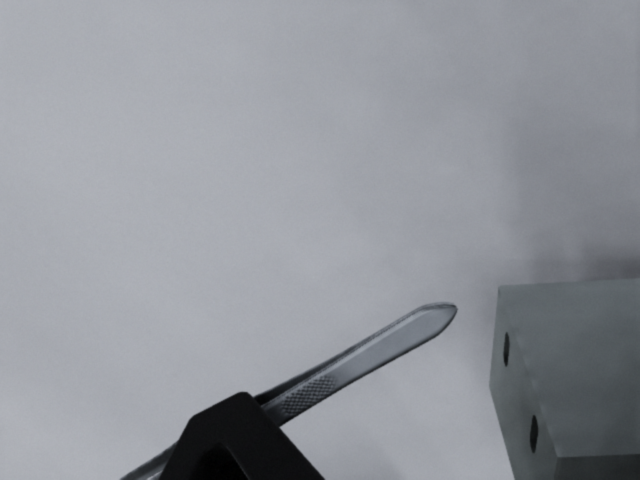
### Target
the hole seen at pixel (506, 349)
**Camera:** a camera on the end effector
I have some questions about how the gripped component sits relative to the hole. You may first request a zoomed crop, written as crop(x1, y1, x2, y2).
crop(310, 190, 520, 400)
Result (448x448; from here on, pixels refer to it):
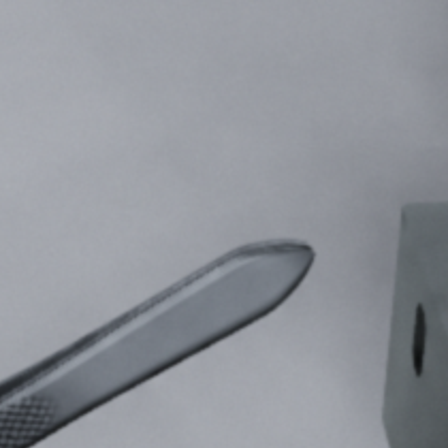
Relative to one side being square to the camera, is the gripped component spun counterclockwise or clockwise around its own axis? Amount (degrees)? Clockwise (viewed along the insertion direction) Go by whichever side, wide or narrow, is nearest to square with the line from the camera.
31 degrees clockwise
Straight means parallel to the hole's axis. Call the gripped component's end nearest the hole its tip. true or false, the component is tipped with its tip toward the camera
true
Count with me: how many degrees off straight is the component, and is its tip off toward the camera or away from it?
6 degrees, toward the camera.
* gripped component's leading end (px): [310, 247]
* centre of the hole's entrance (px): [419, 340]
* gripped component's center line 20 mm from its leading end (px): [136, 346]
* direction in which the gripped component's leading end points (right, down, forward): [0.86, -0.50, -0.05]
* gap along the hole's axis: 10 mm
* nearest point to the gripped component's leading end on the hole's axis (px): [317, 345]
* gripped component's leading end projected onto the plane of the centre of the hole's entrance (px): [411, 242]
